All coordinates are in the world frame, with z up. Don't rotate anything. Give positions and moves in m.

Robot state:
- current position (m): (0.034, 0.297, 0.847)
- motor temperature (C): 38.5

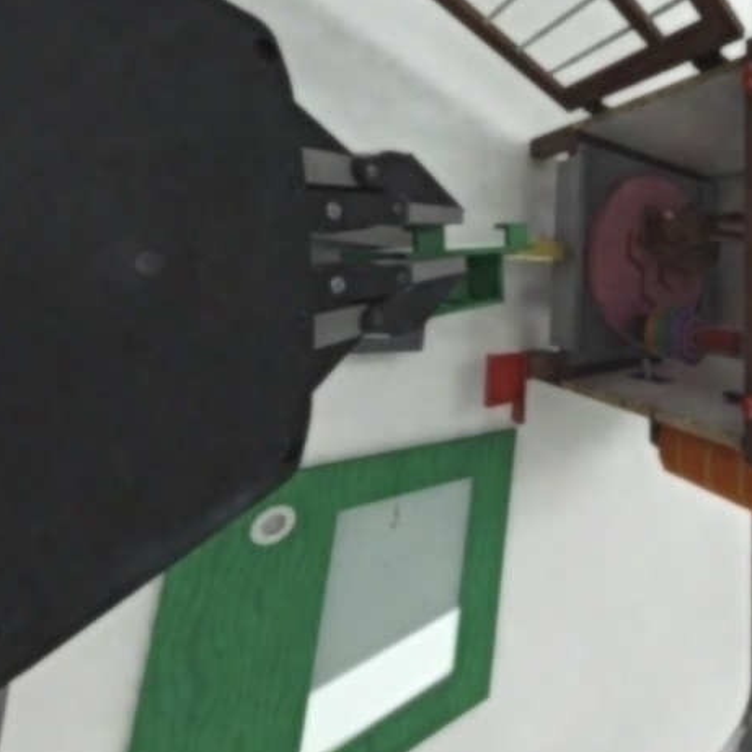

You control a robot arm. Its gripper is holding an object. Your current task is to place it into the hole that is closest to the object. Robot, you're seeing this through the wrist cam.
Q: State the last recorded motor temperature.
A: 38.5 C

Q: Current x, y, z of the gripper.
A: (0.034, 0.297, 0.847)
